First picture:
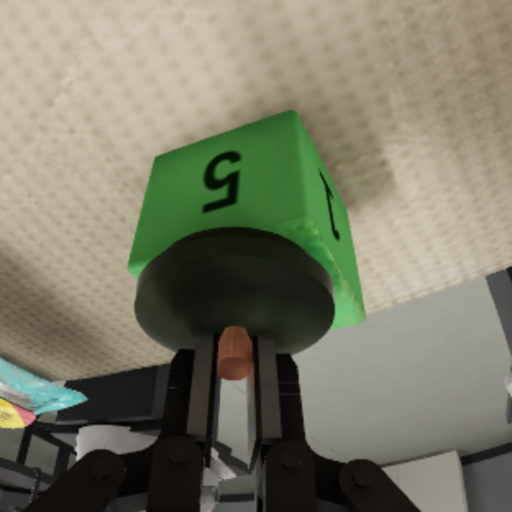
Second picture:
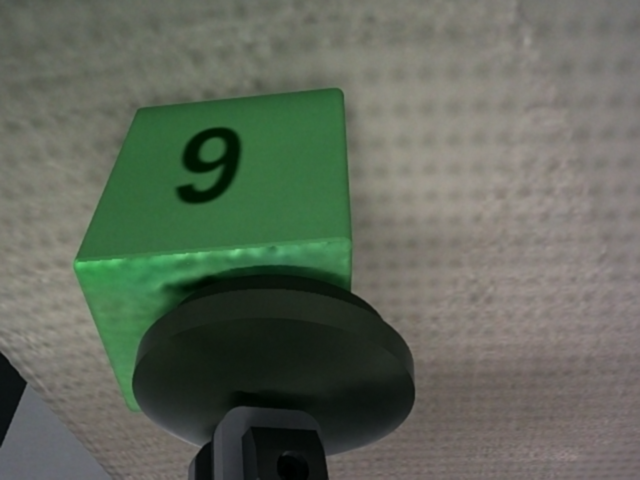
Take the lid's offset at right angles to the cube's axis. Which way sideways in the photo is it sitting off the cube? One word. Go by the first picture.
left

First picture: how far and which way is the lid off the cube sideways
6.9 mm left

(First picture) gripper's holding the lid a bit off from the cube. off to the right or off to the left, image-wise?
to the left

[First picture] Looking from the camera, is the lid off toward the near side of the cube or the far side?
Near side
